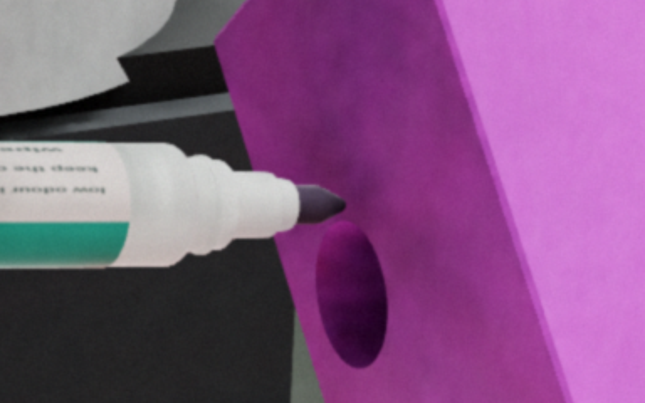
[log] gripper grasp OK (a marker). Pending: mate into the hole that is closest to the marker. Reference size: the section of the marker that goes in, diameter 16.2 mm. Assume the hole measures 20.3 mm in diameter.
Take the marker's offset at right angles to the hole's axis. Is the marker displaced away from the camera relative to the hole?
No
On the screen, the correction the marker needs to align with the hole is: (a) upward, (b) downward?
(b) downward
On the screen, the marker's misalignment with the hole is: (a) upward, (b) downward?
(a) upward
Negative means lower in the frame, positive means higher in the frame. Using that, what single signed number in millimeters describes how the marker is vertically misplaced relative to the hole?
+12.2 mm
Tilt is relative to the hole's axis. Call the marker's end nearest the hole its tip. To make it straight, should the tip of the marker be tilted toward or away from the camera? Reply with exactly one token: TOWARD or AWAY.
TOWARD
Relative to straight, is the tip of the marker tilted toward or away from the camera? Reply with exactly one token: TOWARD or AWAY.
AWAY
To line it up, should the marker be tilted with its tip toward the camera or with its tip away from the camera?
Tilt it 2° with its tip toward the camera.
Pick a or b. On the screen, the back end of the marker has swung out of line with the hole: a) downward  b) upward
b
